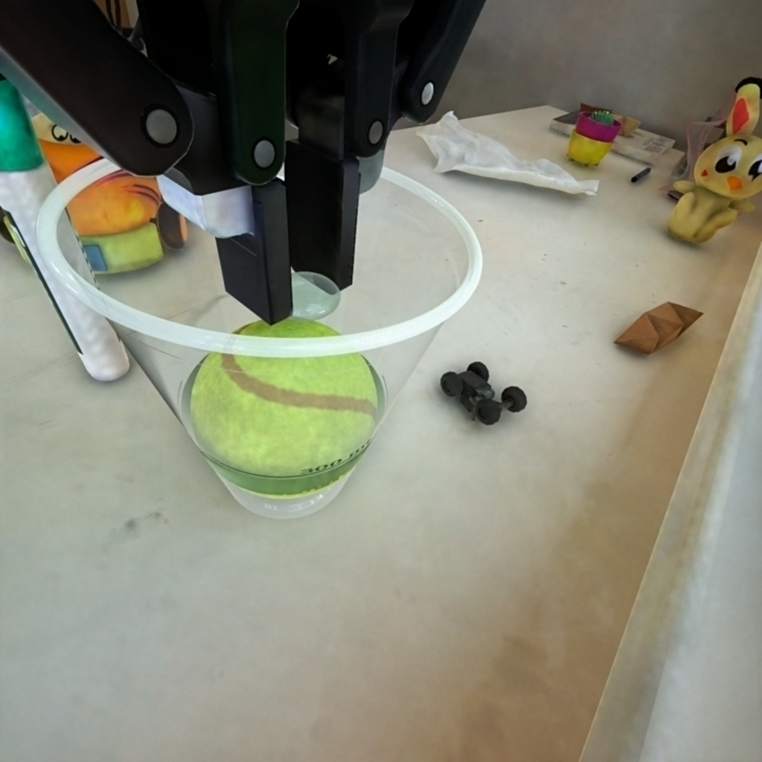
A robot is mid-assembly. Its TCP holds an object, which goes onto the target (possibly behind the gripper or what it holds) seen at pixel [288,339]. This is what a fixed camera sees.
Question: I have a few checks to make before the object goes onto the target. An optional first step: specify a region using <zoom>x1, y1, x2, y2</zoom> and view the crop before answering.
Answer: <zoom>230, 240, 390, 400</zoom>
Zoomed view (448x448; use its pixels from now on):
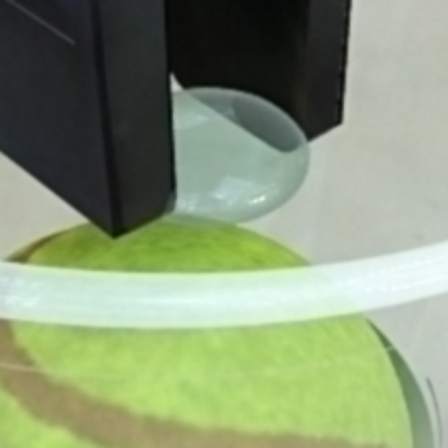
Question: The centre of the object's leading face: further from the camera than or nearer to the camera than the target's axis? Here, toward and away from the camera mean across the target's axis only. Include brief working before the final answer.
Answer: Bottom at x=210, y=180, target at x=162, y=277
Gap along the axis ≈ 10.7 mm
Pushed straight on, it lands at x=208, y=257
Its miss has a component of 21.2 px further from the camera
Scale that way ≈ 5.94 px/mm
Offset = 21.2 / 5.94 = 3.6 mm
=> further
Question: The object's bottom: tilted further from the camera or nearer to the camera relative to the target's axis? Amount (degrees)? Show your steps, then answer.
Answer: Bottom at x=210, y=180
10 mm back along its center line: x=205, y=95
If it were straight, that would be at x=213, y=97
The difference has a component of 2.7 px further from the camera
At about 5.61 px/mm, that's 2.7 / 5.61 = 0.5 mm
Its tail end leans asin(0.5 / 10) = 3° that way, so its bottom points nearer to the camera
=> 3° nearer
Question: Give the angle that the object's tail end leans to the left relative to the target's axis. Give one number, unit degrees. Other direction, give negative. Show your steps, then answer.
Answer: Bottom at x=210, y=180
10 mm back along its center line: x=205, y=95
If it were straight, that would be at x=213, y=97
The difference has a component of 7.6 px to the left
At about 10.26 px/mm, that's 7.6 / 10.26 = 0.7 mm
Its tail end leans asin(0.7 / 10) = 4° that way, so its bottom points to the right
=> 4
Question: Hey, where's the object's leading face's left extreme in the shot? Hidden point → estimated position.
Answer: x=113, y=181
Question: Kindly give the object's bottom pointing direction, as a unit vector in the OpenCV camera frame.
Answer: [-0.08, 0.71, 0.70]
